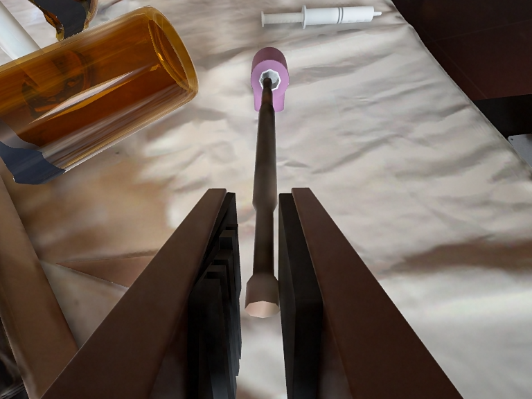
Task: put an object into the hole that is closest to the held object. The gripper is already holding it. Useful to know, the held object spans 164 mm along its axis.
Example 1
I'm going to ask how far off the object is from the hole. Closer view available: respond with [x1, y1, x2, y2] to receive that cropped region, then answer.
[210, 30, 310, 130]
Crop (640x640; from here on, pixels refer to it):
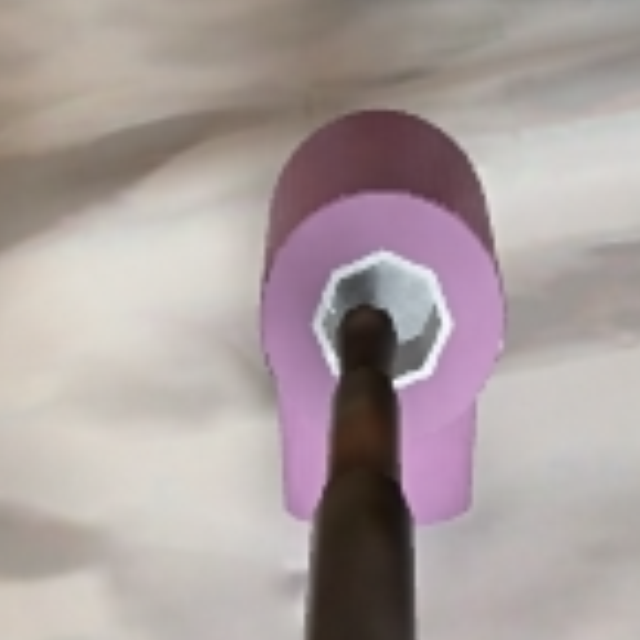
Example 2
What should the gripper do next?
It's lined up and straight, so slide it straight in.
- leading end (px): [366, 332]
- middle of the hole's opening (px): [382, 324]
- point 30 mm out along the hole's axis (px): [387, 436]
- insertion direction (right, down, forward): [-0.01, -0.68, 0.73]
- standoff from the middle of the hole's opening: 2.6 mm
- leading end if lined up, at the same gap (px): [382, 332]
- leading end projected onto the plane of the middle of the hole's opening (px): [366, 323]
